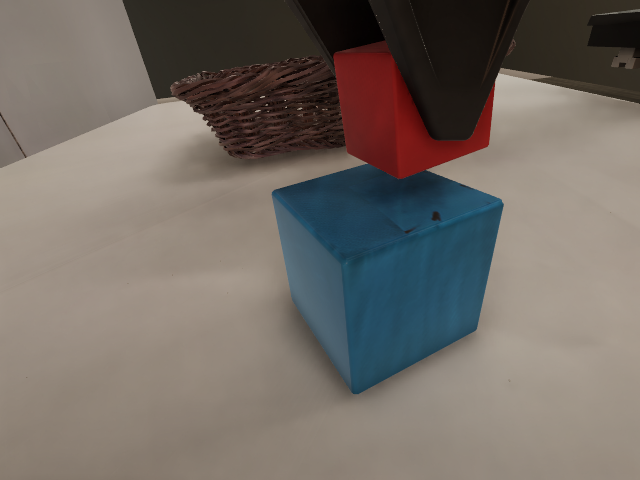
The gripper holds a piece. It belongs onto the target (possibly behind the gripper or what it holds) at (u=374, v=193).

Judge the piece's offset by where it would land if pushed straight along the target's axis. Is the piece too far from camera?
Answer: Yes
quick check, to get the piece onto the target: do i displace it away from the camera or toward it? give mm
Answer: toward the camera, 8.8 mm
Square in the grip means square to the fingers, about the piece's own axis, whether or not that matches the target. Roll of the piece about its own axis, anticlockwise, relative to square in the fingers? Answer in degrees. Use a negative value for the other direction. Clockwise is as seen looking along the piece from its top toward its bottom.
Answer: -1
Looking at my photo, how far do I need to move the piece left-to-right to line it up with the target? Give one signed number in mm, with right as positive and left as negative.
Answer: -10.9 mm
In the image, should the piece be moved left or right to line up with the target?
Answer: Left
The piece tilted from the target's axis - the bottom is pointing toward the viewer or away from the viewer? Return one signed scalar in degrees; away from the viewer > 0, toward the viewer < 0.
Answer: 2
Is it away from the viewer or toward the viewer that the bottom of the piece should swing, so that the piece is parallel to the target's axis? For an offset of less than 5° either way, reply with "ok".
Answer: ok
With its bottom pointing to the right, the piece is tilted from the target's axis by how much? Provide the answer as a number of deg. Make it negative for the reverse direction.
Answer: 3
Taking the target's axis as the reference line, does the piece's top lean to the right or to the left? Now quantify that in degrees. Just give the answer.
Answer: 3° left
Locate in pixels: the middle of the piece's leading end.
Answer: [412, 150]
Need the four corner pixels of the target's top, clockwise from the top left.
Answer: [269, 189], [391, 155], [507, 199], [343, 263]
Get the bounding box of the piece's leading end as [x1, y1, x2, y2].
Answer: [346, 128, 490, 181]
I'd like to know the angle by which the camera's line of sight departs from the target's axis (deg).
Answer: 65
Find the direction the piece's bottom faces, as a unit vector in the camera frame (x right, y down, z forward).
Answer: [0.17, 0.82, 0.55]
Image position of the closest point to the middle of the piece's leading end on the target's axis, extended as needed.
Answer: [373, 162]
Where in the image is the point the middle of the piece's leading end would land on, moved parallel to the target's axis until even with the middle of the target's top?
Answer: [411, 181]
